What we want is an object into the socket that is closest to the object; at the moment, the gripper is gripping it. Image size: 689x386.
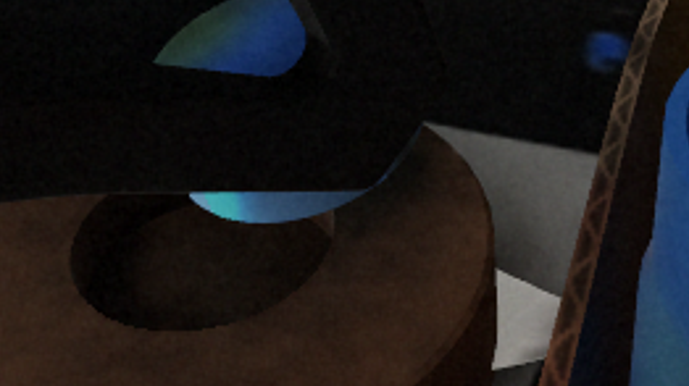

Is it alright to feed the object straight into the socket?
No. Tilt the object's tail end 9.1° right and 2.6° away from the camera, pivoting on its leading end. Shift the object 13 mm left and 8 mm towards the camera. Then slide it straight in.

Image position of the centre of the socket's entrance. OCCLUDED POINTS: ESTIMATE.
x=200, y=233

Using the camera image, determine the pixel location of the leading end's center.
x=298, y=133

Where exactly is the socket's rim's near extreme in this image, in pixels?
x=211, y=328

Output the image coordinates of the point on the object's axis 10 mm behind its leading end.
x=272, y=64

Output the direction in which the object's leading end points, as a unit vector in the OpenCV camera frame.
[0.34, 0.76, 0.56]

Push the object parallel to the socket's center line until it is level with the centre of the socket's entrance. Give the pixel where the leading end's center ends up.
x=303, y=166

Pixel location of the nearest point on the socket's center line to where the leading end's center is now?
x=192, y=200

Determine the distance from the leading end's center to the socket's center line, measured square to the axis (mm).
15
